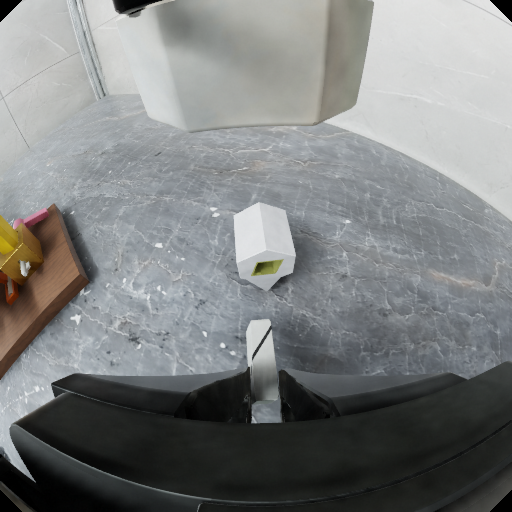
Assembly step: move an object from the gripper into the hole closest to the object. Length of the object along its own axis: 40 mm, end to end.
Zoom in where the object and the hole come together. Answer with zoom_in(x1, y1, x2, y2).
zoom_in(120, 230, 350, 460)
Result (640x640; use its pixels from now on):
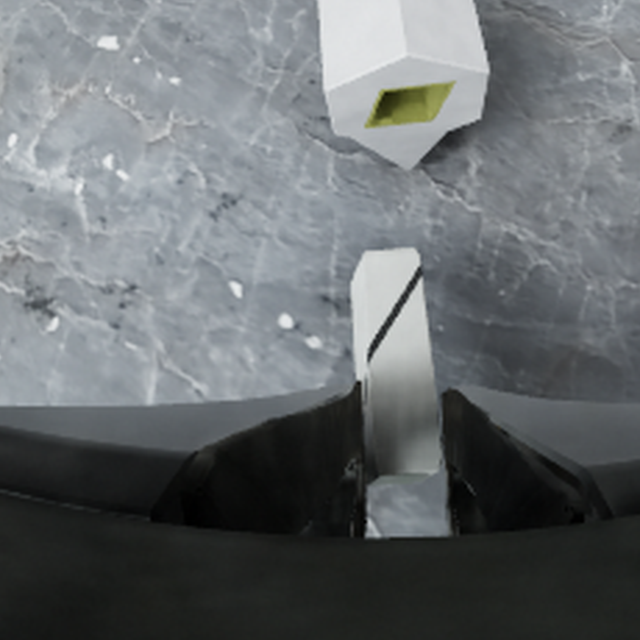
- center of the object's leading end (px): (383, 261)
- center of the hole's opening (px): (408, 106)
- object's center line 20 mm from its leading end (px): (392, 363)
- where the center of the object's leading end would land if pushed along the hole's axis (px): (368, 124)

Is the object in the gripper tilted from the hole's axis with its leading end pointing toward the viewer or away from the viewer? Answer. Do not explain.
away

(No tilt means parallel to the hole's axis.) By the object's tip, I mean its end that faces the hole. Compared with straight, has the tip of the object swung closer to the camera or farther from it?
farther

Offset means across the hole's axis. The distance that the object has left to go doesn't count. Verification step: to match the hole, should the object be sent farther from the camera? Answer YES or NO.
NO

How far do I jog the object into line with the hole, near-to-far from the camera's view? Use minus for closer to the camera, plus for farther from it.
-5.2 mm
